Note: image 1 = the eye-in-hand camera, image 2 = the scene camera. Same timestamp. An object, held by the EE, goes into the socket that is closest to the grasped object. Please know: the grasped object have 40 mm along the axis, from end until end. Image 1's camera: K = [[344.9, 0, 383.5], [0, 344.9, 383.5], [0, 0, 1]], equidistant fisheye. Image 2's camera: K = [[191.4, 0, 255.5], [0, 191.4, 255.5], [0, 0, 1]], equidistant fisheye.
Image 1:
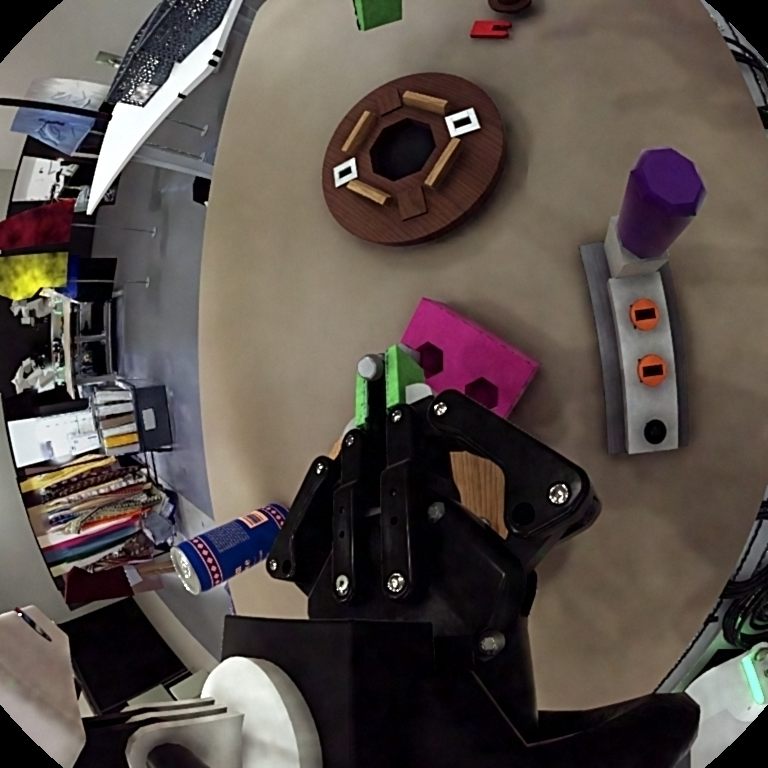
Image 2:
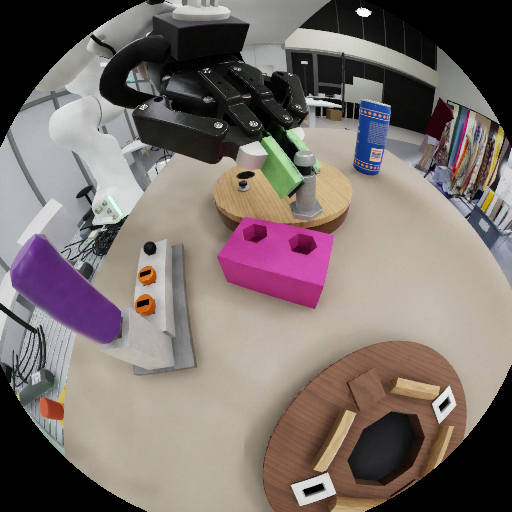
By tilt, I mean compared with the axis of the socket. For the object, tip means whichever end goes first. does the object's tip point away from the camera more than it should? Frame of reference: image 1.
yes
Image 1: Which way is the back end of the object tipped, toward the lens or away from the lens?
Toward the lens
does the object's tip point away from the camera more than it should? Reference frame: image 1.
yes
